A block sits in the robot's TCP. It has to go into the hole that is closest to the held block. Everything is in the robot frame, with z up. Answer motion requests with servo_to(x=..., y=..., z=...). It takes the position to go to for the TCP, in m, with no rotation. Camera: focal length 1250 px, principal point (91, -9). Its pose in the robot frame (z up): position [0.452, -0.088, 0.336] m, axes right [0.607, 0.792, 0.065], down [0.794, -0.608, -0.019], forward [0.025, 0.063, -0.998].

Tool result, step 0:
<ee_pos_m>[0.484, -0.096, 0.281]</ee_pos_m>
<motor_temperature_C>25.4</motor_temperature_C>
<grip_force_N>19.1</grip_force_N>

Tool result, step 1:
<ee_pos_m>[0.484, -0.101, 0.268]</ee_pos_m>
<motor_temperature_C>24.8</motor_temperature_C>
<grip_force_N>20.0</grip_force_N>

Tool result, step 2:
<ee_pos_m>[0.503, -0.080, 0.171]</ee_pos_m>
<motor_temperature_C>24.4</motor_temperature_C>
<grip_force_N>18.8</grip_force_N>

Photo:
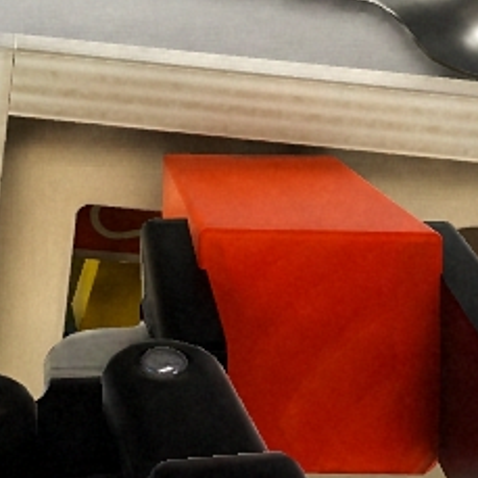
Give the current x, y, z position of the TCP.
[0.503, -0.080, 0.171]
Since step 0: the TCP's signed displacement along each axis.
[0.019, 0.016, -0.110]
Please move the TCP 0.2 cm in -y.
servo_to(x=0.503, y=-0.082, z=0.171)
